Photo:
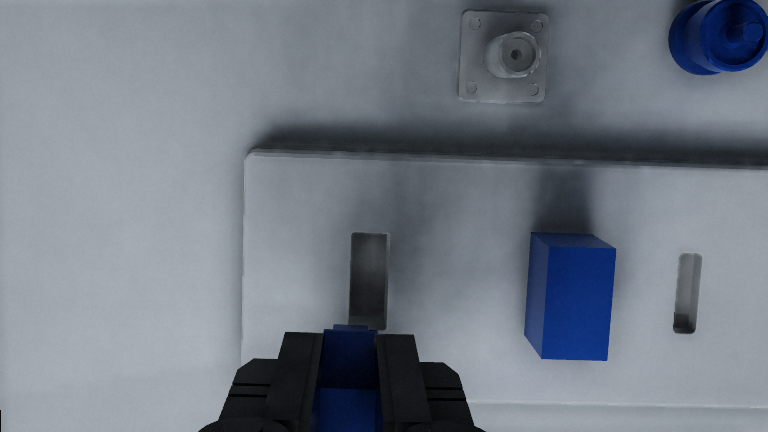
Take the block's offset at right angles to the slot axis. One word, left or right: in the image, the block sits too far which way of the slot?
left

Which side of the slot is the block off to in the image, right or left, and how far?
Left, 5 mm

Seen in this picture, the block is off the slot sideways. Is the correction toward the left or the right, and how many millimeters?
Toward the right, 5 mm

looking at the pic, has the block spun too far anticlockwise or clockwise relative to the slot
clockwise

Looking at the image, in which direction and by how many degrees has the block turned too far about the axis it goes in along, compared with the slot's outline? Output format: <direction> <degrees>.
clockwise 2

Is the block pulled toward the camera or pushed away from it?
pushed

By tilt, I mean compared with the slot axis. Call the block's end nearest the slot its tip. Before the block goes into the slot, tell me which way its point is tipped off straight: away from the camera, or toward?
Away

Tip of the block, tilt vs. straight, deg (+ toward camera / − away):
-2°

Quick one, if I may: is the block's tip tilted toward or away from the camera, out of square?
Away
